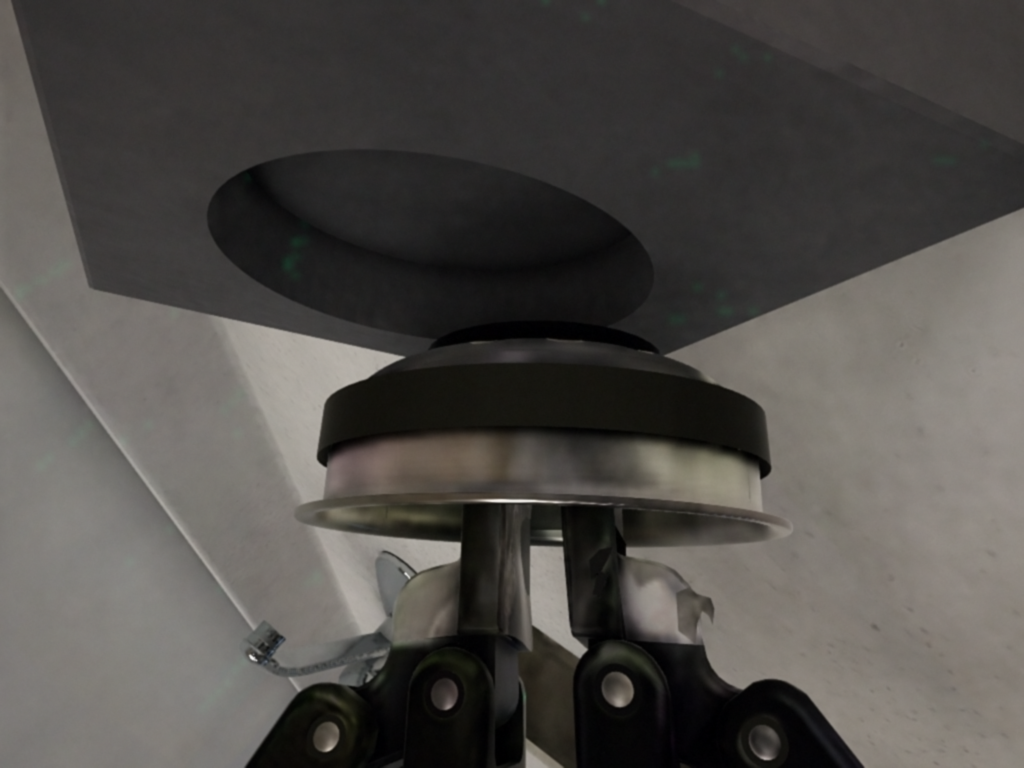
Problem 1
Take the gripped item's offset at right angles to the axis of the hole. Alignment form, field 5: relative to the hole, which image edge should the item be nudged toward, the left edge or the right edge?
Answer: Left edge
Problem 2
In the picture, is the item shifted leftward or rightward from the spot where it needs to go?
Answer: It's shifted rightward.
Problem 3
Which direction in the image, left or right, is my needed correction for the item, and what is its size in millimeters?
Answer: Left, 21 mm
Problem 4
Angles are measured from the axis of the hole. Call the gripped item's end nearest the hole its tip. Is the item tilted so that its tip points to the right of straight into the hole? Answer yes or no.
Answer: no
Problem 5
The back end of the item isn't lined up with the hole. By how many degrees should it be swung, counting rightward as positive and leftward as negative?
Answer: -4°
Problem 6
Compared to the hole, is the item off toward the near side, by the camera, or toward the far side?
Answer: Toward the far side, 2 mm.
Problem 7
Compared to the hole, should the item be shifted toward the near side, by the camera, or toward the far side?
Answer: Toward the near side, 2 mm.
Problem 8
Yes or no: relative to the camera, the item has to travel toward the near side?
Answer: Yes
